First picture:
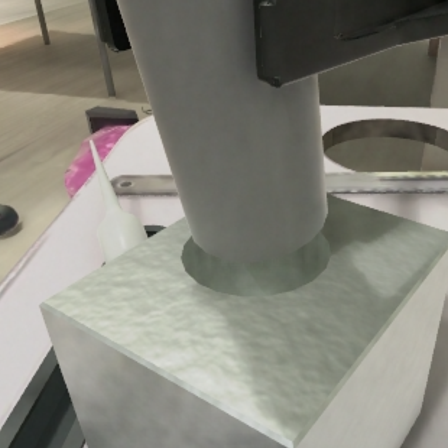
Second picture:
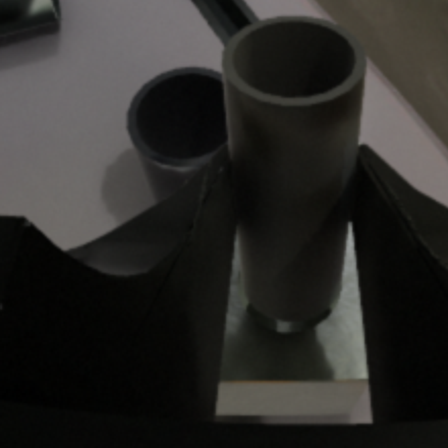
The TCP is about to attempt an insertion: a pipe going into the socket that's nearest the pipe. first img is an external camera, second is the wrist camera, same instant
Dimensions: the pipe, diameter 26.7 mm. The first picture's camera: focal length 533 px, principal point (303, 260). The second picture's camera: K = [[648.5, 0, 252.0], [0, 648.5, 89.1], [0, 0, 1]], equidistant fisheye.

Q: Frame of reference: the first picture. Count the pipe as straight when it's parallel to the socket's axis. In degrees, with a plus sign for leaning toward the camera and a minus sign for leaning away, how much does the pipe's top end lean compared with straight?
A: +9°
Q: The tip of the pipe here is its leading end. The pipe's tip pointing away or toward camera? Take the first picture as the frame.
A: away
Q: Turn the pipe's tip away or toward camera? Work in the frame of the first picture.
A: toward
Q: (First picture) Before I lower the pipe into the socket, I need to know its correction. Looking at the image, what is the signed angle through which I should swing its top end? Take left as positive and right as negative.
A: -7°
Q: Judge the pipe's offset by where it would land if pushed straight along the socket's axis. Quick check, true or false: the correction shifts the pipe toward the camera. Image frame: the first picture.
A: True
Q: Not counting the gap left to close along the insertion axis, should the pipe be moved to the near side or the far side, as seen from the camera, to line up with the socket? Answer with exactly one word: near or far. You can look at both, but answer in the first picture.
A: near
